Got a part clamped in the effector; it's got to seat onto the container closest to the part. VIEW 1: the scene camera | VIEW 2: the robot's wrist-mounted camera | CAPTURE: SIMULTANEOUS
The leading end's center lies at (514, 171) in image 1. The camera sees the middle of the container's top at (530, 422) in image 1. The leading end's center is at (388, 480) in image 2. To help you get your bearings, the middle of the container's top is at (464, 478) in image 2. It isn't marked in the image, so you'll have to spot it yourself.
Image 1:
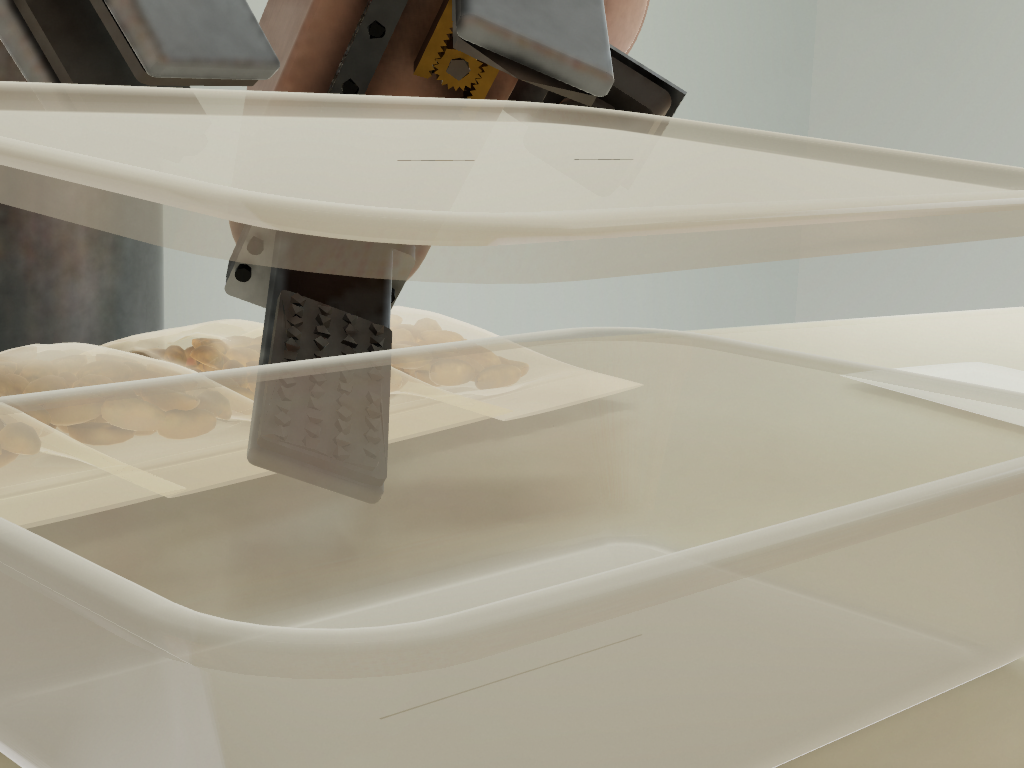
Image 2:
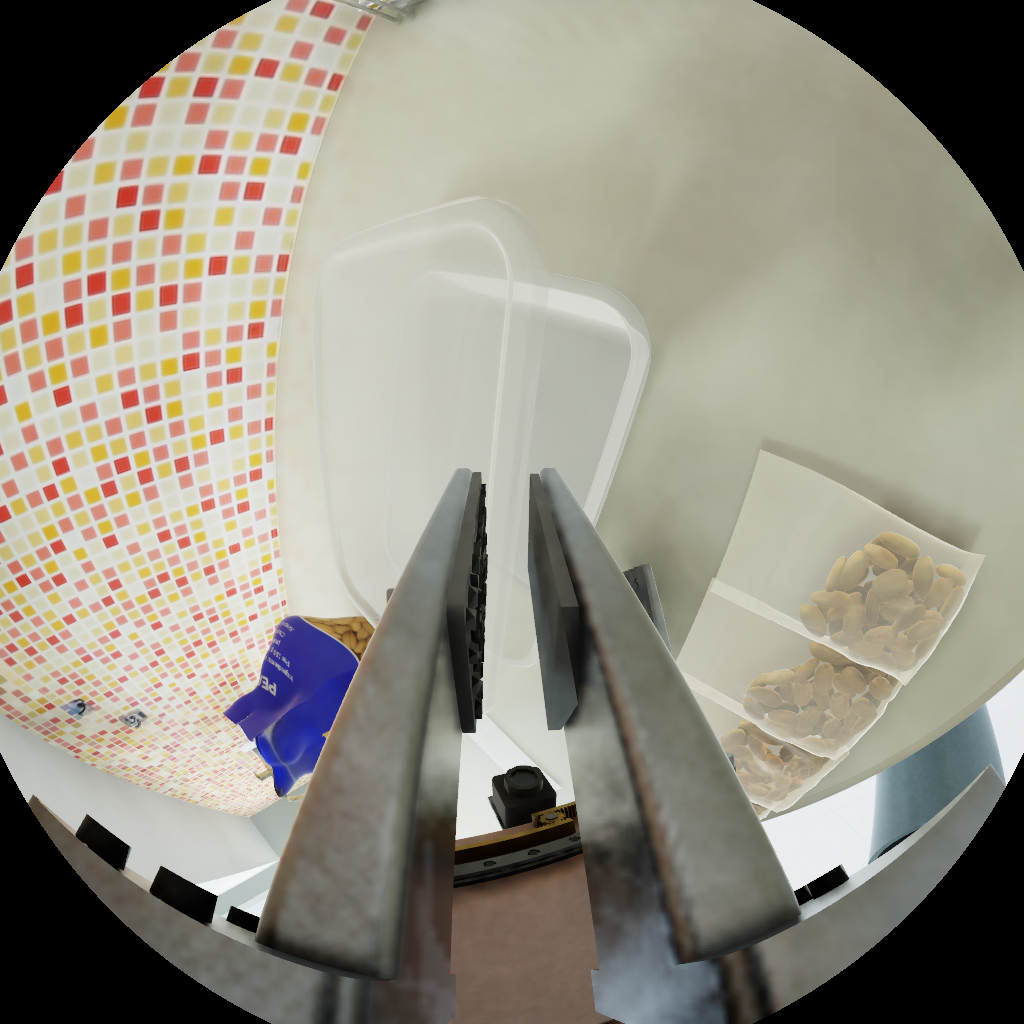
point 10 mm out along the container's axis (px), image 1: (533, 353)
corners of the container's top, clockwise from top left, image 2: (404, 257), (667, 300), (528, 684), (381, 558)
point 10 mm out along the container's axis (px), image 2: (446, 484)
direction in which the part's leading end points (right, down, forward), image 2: [0.68, -0.29, 0.68]
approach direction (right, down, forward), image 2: [0.62, -0.31, 0.72]
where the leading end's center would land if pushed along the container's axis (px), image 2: (461, 458)
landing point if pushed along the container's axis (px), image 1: (505, 434)
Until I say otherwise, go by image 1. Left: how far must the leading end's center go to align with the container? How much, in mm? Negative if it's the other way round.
-3.4
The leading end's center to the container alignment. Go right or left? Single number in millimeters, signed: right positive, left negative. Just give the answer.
3.4
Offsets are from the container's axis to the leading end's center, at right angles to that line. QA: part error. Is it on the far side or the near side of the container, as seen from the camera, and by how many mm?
Near side, 7.7 mm
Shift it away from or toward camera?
Away
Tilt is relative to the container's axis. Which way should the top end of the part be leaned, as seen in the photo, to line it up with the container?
Left
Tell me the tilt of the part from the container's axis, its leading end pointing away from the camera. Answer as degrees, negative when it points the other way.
2
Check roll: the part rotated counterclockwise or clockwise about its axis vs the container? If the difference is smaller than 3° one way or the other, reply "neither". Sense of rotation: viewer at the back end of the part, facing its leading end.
counterclockwise
